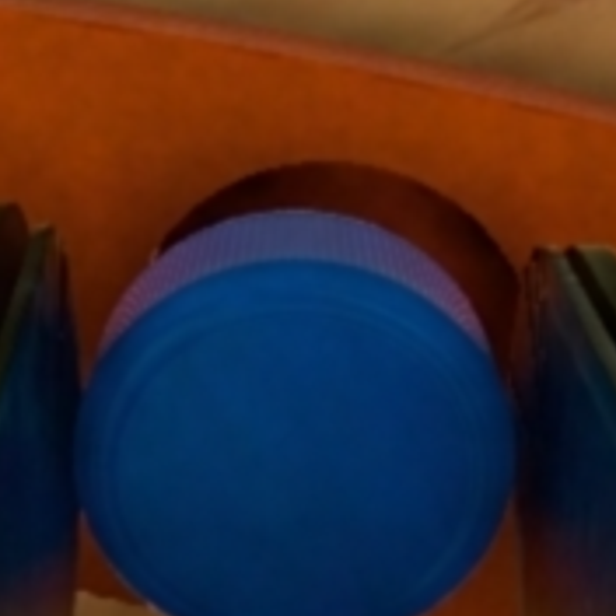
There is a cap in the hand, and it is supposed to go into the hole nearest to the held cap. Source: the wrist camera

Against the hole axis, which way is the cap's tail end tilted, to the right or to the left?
right
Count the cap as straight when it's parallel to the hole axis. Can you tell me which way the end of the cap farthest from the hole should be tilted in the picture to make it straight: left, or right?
Left
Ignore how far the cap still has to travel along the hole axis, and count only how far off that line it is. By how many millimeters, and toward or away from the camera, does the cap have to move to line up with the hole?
2.4 mm away from the camera.
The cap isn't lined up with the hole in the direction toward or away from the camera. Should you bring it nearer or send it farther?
Farther
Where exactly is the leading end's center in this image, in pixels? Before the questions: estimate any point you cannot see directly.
(293, 405)
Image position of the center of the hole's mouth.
(329, 362)
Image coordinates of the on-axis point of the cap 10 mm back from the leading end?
(294, 470)
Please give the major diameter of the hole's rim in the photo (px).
407 px
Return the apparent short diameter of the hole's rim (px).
373 px
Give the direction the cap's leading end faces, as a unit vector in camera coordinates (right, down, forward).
[0.03, -0.35, 0.93]
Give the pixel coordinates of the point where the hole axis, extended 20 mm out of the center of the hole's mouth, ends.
(313, 474)
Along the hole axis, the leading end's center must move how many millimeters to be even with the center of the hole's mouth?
14.3 mm
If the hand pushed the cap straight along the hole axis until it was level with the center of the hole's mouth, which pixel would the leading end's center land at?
(307, 334)
